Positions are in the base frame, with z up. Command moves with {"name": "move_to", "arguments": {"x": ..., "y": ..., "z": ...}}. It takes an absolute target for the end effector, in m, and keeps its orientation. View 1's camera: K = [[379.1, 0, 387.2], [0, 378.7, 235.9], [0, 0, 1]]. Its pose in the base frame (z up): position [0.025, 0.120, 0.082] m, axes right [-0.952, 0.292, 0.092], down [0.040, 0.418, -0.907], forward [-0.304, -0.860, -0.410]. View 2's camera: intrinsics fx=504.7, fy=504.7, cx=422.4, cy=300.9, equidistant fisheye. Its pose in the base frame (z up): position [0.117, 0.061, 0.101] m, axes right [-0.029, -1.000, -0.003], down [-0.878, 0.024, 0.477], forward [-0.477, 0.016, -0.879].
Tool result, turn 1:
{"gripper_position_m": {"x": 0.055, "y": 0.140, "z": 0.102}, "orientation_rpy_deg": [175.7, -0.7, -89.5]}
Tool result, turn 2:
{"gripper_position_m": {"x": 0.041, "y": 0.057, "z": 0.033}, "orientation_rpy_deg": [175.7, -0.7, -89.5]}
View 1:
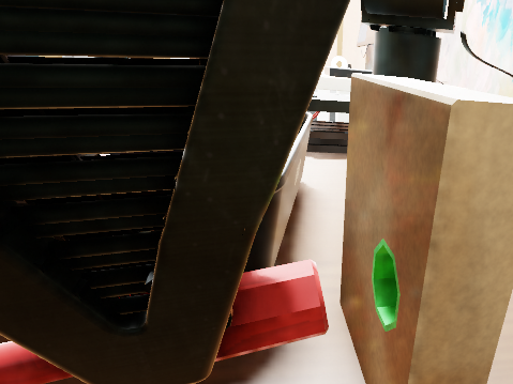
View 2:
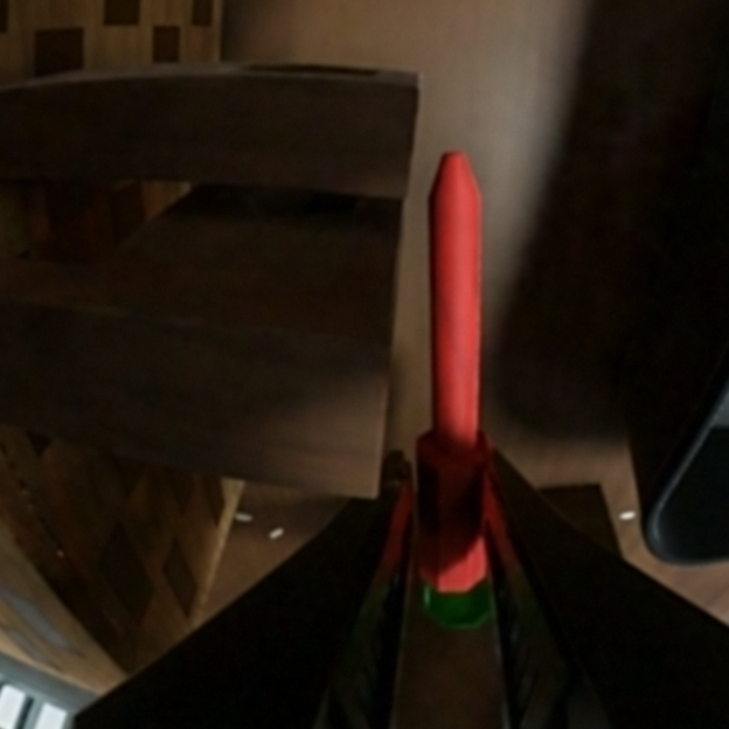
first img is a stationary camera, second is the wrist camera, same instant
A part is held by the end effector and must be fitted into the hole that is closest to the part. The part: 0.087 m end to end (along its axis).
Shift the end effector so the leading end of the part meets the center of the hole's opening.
{"name": "move_to", "arguments": {"x": 0.028, "y": 0.055, "z": 0.033}}
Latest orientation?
[175.7, -0.7, -89.5]
